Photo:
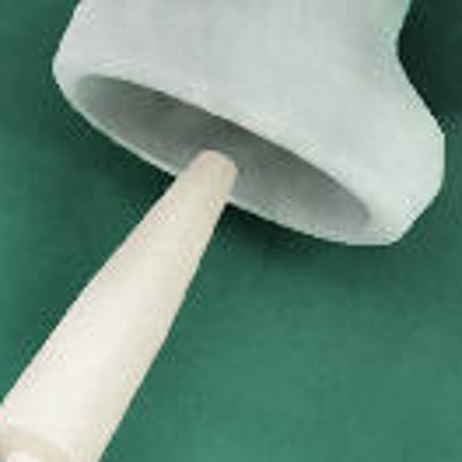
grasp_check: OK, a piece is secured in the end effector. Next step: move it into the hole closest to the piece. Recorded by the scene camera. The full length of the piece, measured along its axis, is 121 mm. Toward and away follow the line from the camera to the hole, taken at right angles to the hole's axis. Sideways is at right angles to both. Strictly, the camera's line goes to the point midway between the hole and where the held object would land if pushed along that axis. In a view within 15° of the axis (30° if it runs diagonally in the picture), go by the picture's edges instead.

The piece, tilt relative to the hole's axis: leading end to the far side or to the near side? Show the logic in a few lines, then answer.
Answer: Leading end at (218, 164)
20 mm back along its center line: (70, 400)
If it were straight, that would be at (65, 410)
The difference has a component of 9.7 px to the near side
At about 6.02 px/mm, that's 9.7 / 6.02 = 1.6 mm
Its tail end leans asin(1.6 / 20) = 5° that way, so its leading end points to the far side
=> Far side
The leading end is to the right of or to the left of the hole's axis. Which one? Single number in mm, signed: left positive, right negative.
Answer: -0.1
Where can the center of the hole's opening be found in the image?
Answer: (222, 153)
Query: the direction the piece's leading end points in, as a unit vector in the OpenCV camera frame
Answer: [0.41, -0.73, 0.55]
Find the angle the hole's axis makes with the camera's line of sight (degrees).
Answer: 62°
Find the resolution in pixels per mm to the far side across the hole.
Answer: 7.2
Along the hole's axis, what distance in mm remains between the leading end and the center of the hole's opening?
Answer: 1.4 mm
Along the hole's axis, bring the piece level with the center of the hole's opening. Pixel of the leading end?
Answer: (228, 149)
